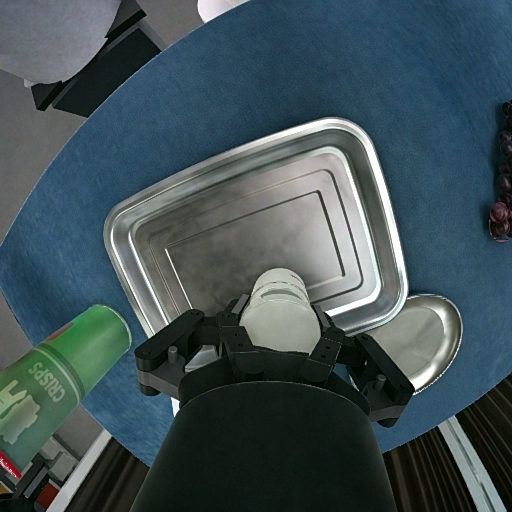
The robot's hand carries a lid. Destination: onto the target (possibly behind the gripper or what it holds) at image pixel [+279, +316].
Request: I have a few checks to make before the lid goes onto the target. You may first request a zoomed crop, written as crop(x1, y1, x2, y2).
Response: crop(230, 260, 360, 390)
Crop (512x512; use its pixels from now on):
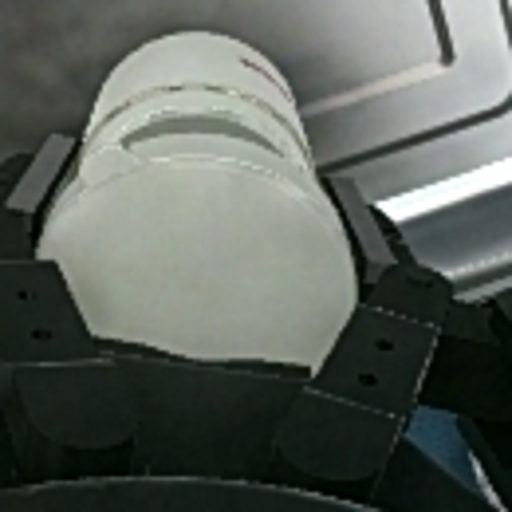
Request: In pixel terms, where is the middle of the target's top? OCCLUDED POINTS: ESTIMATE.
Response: (193, 221)
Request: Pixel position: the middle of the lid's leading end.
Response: (193, 277)
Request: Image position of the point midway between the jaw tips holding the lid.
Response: (194, 208)
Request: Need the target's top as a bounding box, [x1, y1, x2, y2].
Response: [70, 106, 316, 324]
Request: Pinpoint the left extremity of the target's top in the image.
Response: (69, 218)
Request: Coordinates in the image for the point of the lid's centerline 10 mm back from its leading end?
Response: (192, 307)
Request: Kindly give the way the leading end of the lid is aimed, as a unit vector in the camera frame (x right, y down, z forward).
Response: [0.10, -0.23, 0.97]
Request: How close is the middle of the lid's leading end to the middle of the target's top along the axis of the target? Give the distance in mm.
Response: 16.9 mm
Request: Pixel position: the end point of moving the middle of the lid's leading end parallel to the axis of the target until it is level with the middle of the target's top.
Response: (194, 230)
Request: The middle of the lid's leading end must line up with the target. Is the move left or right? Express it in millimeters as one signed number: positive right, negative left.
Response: -0.3
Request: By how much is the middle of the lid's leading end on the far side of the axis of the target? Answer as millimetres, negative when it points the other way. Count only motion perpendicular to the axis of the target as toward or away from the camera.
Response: 2.0
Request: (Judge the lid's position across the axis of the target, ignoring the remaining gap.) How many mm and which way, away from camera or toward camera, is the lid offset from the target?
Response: 2.0 mm away from the camera.
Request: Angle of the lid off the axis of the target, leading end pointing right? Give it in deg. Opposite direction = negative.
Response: 0.1
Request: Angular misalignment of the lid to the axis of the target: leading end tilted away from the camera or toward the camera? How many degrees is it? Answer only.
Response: 0.6° away
